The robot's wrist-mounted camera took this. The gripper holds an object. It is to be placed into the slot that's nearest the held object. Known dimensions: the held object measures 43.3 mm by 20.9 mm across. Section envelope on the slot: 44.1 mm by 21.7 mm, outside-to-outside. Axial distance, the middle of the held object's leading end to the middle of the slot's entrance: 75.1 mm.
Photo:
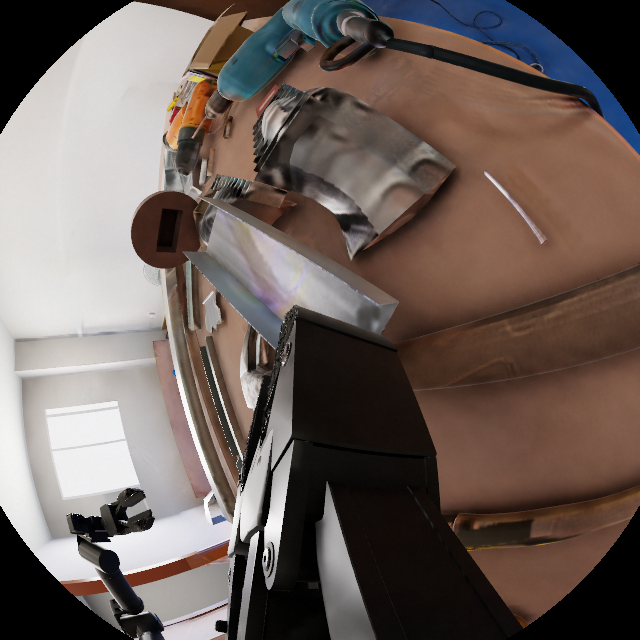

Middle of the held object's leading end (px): [201, 225]
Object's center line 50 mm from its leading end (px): [232, 249]
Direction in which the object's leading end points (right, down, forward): [-0.70, -0.55, 0.46]
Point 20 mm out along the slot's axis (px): [172, 235]
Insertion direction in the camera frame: [-0.64, -0.47, 0.60]
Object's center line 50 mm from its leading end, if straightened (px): [224, 240]
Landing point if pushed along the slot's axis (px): [181, 213]
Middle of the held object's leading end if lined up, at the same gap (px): [184, 249]

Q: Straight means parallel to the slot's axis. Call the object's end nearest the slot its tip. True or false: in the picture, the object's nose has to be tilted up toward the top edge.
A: False

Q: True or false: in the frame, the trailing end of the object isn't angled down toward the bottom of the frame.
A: False

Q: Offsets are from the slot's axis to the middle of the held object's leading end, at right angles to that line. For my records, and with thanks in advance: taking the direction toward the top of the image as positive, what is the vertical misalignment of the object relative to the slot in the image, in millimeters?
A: +14 mm

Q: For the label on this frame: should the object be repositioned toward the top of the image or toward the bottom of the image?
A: Bottom

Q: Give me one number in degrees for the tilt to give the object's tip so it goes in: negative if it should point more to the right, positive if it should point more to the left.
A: -5°

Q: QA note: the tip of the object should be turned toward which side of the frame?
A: Right

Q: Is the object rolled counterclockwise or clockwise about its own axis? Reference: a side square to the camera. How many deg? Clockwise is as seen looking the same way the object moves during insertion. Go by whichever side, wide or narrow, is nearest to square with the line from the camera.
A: Counterclockwise, 27°
